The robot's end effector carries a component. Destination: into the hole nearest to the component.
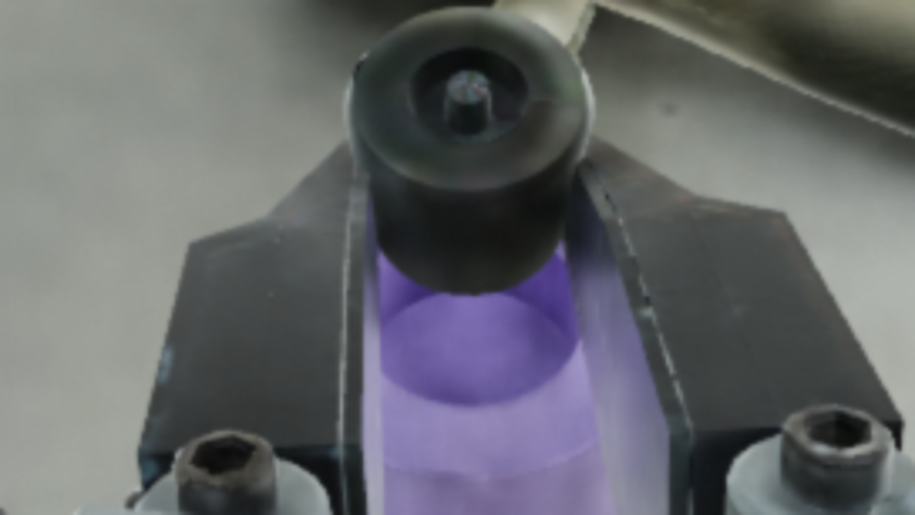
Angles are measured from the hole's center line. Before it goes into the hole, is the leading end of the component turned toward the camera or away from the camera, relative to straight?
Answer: away

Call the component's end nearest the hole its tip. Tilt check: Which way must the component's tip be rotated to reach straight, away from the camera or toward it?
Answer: The tip must be rotated 7° toward the camera.

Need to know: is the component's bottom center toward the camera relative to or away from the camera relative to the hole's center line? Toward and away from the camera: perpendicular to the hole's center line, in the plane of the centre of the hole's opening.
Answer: Toward

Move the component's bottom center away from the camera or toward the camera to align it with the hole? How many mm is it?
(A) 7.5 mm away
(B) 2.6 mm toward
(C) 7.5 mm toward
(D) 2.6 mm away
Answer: D
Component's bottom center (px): [467, 220]
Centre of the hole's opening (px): [468, 309]
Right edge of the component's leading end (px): [565, 219]
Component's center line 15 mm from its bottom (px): [467, 122]
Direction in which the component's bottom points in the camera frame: [0.07, 0.57, 0.82]
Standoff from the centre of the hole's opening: 17.1 mm
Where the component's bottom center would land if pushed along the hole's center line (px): [470, 329]
